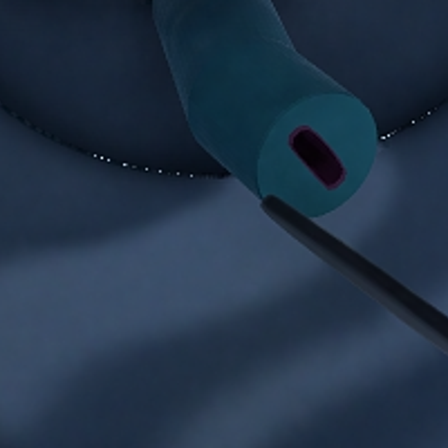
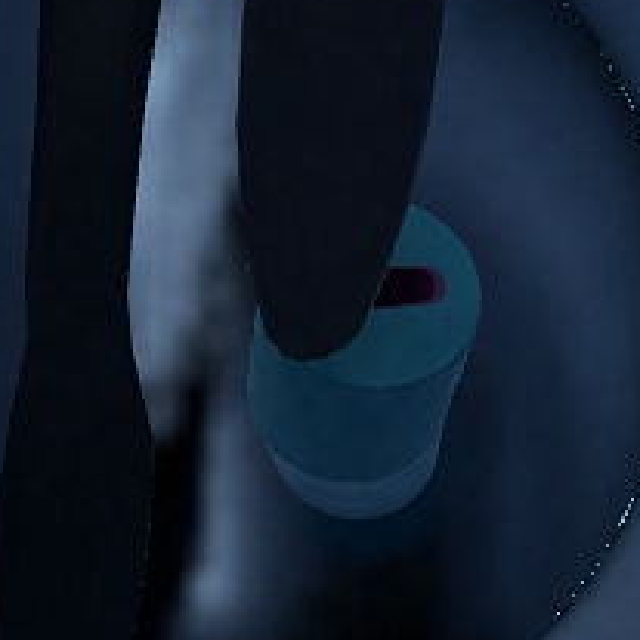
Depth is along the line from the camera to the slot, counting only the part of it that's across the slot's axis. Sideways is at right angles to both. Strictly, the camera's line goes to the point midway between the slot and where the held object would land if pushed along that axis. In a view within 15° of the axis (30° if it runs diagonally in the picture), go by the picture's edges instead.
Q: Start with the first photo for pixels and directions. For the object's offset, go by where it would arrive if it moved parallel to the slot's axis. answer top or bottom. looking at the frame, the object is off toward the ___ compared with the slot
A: bottom
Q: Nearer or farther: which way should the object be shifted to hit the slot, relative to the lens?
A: Farther
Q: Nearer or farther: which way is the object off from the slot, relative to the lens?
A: Nearer
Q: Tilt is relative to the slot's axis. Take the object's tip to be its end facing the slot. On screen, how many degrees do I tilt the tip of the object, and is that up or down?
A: 4.0°, up
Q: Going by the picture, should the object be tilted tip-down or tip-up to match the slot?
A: tip-up
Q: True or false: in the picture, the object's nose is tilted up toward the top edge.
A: False
